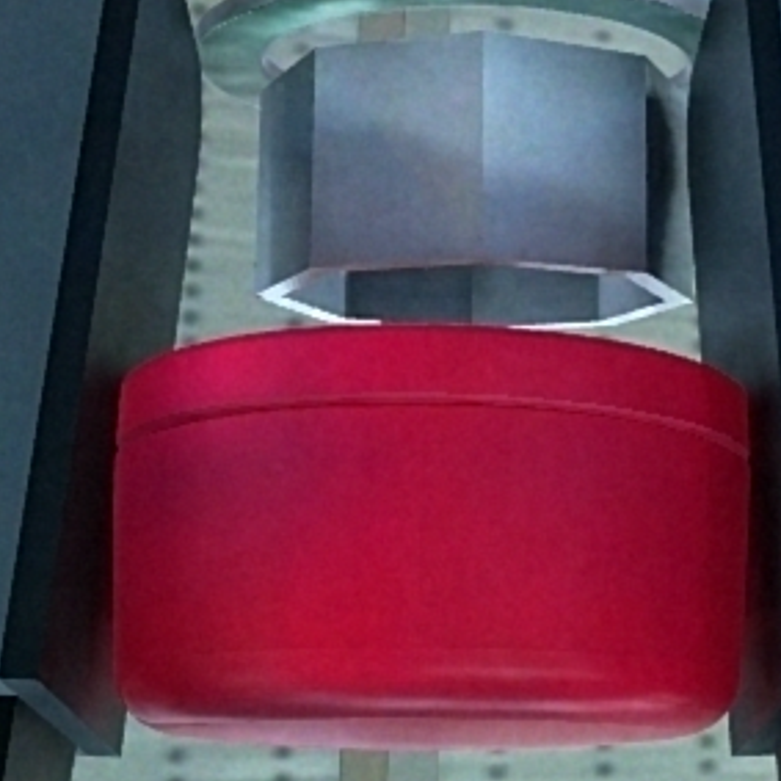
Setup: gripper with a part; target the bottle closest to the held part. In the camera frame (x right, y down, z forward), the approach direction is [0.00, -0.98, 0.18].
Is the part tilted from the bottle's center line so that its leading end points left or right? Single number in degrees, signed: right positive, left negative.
+1

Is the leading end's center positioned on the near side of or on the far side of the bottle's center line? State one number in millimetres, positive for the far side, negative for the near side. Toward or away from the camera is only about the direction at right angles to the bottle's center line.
-15

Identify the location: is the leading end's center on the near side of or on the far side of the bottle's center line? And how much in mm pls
Near side, 15 mm

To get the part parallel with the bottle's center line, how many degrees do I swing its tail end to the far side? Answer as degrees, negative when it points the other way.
+6

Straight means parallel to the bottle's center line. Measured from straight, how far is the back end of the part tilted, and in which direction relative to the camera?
6°, toward the camera

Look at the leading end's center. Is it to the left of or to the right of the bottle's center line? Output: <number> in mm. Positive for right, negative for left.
-2

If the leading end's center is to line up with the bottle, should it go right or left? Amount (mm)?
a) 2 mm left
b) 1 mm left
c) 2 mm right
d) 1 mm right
c

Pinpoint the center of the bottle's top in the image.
(476, 299)

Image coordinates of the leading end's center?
(439, 401)

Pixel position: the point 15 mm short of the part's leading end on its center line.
(430, 711)

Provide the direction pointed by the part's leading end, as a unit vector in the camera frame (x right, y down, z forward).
[0.00, -0.96, 0.28]

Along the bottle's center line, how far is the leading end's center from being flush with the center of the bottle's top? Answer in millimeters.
8 mm

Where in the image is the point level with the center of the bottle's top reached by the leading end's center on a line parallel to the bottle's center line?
(441, 247)

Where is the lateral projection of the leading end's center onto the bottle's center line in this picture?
(475, 432)
